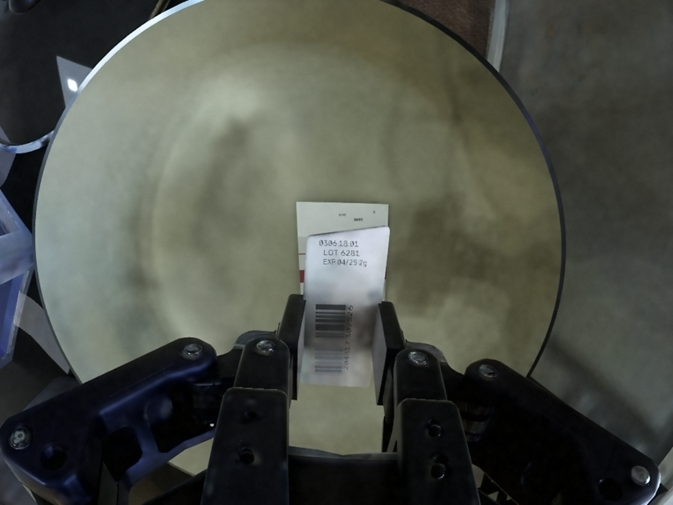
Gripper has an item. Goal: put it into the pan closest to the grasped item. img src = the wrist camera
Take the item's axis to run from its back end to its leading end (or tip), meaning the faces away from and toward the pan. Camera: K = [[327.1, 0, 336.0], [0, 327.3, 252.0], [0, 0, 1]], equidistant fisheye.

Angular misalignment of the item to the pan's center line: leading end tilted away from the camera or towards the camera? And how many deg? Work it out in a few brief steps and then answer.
If it were straight, the item would be seen about 26° from end-on
It's seen about 31° from end-on
Its back end leans 31 - 26 = 5° away from the camera, so its leading end points towards the camera
Answer: Towards, 5°
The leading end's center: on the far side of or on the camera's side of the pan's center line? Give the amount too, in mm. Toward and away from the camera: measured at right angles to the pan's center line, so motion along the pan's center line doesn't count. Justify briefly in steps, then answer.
Leading end at [339, 314], pan at [269, 315]
Gap along the axis ≈ 7.3 mm
Pushed straight in, it lands at [338, 306]
Its miss has a component of 21.2 px towards the camera
Scale that way ≈ 2.22 px/mm
Offset = 21.2 / 2.22 = 9.5 mm
Answer: Camera's side, 9.5 mm
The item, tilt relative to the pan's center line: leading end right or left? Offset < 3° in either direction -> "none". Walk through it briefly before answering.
Leading end at [339, 314]
10 mm back along its center line: [340, 328]
If it were straight, that would be at [340, 326]
The difference has a component of 0.5 px right
At about 2.81 px/mm, that's 0.5 / 2.81 = 0.2 mm
Its back end leans asin(0.2 / 10) = 1° that way, so its leading end points left
Answer: none
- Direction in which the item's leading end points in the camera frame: [-0.02, -0.35, 0.94]
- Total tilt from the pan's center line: 5°
